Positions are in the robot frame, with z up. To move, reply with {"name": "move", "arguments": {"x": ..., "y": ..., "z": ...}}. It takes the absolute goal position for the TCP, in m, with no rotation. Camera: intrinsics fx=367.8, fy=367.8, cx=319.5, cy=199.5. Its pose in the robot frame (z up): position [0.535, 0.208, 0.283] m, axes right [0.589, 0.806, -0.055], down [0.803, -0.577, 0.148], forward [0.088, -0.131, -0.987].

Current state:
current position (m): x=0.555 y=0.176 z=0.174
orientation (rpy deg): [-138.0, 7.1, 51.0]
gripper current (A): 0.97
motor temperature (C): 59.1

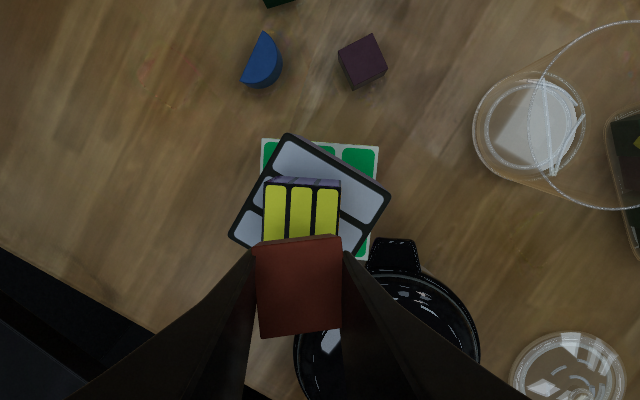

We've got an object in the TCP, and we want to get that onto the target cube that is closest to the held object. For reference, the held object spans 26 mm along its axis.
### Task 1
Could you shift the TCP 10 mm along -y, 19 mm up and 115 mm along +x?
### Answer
{"name": "move", "arguments": {"x": 0.670, "y": 0.166, "z": 0.193}}

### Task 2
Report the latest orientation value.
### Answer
[-138.0, 7.1, 51.0]
